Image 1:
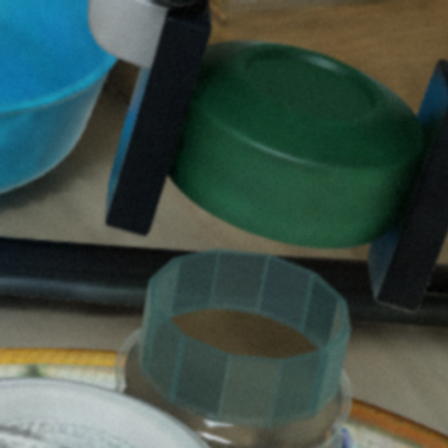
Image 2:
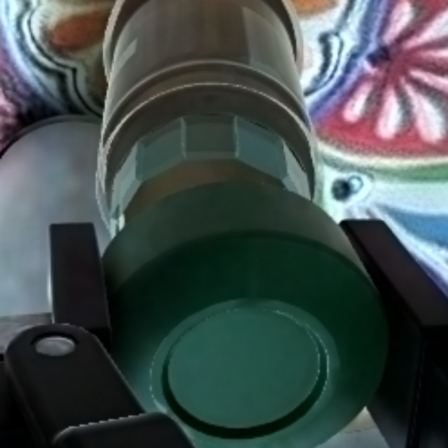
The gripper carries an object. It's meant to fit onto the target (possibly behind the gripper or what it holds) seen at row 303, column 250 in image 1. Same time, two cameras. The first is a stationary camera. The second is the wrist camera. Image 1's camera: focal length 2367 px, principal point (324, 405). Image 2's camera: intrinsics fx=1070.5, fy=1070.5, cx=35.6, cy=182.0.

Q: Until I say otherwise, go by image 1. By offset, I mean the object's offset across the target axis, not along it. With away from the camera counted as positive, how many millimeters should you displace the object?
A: -4 mm
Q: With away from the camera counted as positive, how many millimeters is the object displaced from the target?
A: 4 mm
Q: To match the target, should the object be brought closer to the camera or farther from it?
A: Closer
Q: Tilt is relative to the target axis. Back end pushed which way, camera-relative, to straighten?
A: Toward the camera.
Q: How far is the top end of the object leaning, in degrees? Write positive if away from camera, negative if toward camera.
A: +3°
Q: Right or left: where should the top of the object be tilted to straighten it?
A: left
